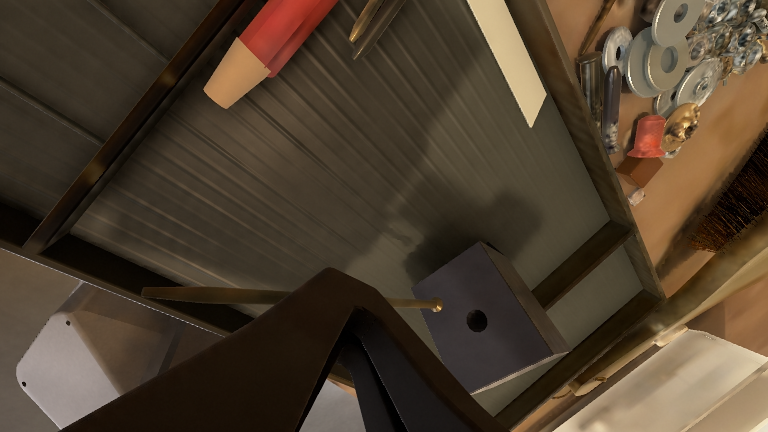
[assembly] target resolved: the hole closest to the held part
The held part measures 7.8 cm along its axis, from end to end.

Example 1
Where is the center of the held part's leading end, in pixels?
[437, 304]
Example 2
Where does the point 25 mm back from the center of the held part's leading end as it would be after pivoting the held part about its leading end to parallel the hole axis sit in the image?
[391, 297]
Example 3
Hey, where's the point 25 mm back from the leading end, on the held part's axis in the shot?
[389, 302]
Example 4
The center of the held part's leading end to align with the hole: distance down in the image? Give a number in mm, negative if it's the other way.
3.4
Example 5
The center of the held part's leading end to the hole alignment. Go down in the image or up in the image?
down
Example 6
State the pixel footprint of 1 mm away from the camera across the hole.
3.0
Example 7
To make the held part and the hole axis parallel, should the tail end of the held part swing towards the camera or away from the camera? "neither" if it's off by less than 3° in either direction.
neither
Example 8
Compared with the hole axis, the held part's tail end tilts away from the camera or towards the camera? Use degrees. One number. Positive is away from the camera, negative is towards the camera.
1
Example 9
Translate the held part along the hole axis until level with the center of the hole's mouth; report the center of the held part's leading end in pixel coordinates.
[449, 306]
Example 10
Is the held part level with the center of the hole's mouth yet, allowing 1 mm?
no
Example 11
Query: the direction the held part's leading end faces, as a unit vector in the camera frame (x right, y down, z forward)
[0.64, 0.24, 0.73]
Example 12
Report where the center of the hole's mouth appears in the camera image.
[476, 320]
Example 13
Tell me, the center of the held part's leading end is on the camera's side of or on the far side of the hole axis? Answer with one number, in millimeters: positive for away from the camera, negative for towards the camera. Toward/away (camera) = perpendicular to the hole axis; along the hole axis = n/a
9.8
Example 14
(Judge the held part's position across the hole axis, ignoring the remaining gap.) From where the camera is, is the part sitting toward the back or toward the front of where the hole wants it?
back
